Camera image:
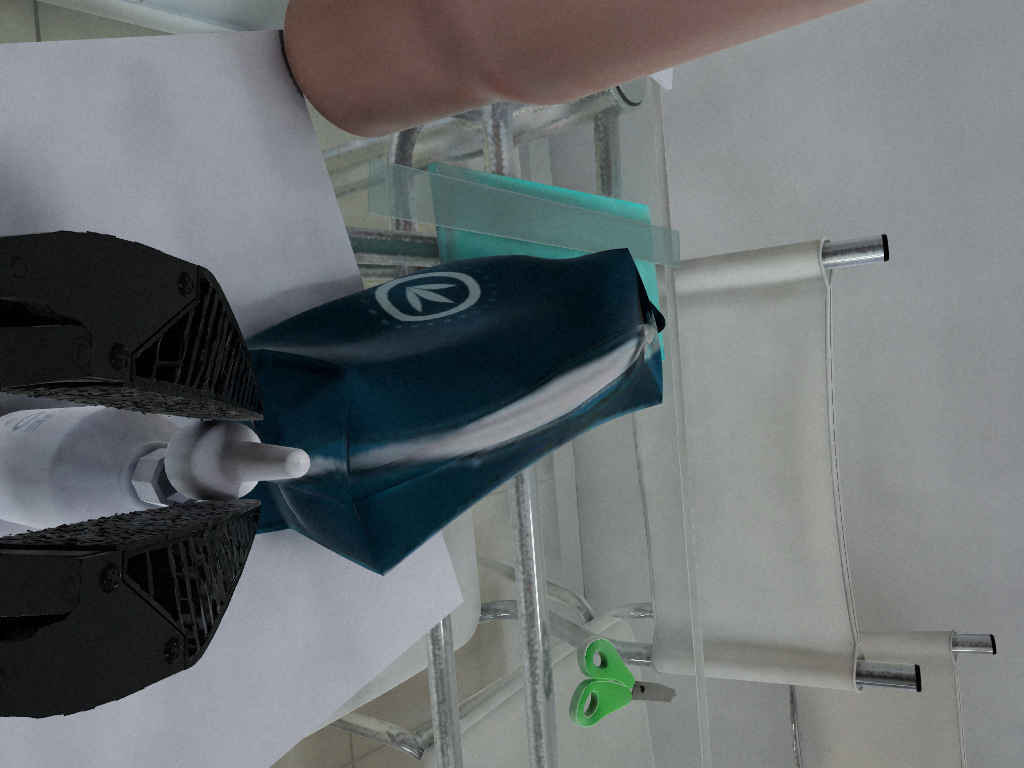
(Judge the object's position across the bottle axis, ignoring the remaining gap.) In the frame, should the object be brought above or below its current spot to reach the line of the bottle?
Below
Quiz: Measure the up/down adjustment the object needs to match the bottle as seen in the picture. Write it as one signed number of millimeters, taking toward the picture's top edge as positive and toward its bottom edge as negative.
-5 mm
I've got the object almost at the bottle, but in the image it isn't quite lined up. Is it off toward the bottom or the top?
top
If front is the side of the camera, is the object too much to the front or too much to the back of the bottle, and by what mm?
Too much to the back, 3 mm.
